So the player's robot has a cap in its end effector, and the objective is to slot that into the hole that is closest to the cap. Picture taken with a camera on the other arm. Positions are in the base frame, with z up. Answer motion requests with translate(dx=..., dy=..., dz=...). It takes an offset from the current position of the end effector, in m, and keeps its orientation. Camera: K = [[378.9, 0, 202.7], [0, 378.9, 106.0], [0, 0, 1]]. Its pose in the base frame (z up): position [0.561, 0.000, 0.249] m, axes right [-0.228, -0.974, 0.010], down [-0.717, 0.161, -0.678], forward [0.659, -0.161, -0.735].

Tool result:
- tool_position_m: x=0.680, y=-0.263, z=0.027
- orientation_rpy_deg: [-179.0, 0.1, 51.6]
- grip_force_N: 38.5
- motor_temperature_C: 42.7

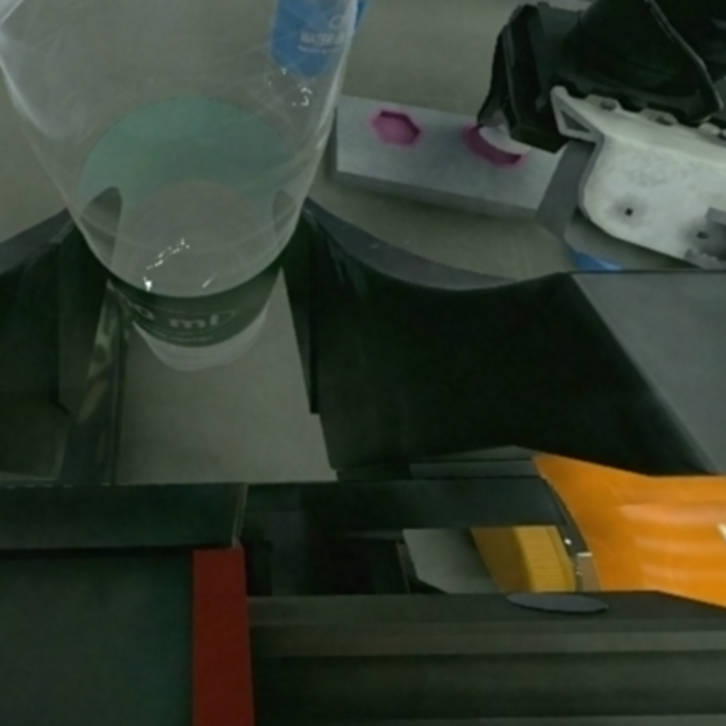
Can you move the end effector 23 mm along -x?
translate(dx=-0.023, dy=0.000, dz=0.000)
